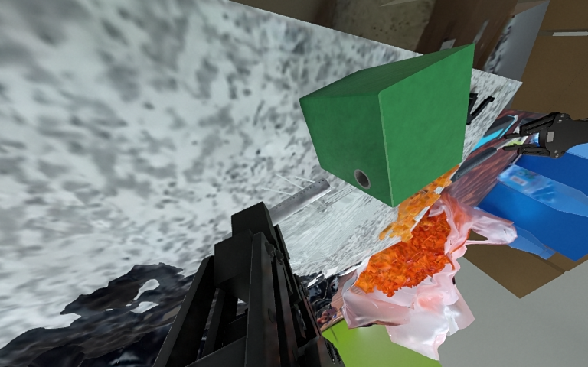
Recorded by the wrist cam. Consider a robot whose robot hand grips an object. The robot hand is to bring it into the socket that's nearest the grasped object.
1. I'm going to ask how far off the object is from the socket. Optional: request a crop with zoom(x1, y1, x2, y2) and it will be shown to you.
zoom(240, 100, 380, 240)
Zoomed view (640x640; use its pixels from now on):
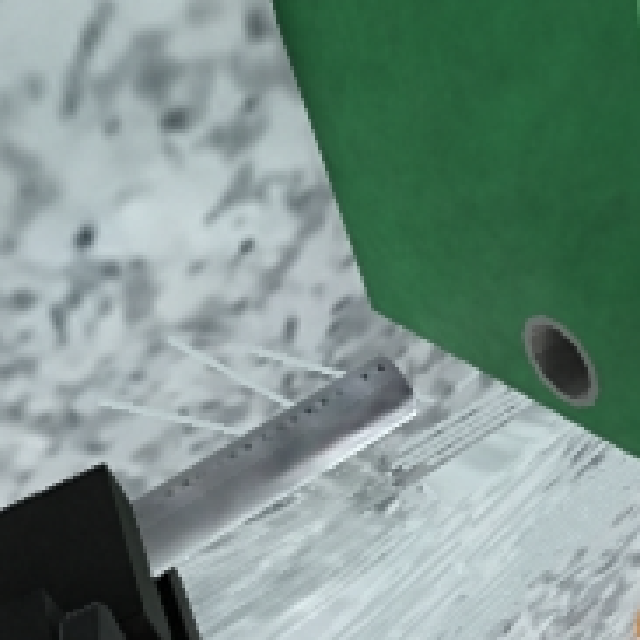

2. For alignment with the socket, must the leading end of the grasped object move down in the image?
Yes

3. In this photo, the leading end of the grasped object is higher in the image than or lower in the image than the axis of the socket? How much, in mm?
Higher, 6.9 mm

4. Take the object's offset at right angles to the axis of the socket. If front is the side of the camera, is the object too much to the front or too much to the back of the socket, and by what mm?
Too much to the back, 5.6 mm.

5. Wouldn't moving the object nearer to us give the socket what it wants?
Yes

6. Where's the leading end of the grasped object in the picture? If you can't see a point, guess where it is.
(395,385)

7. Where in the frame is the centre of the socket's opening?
(558,361)

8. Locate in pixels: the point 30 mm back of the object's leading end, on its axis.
(159,528)

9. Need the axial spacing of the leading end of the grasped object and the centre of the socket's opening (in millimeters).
14.8 mm

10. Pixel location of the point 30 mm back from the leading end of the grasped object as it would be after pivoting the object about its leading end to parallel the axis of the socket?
(157,526)

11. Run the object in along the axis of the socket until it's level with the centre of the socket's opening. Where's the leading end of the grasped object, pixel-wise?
(502,321)
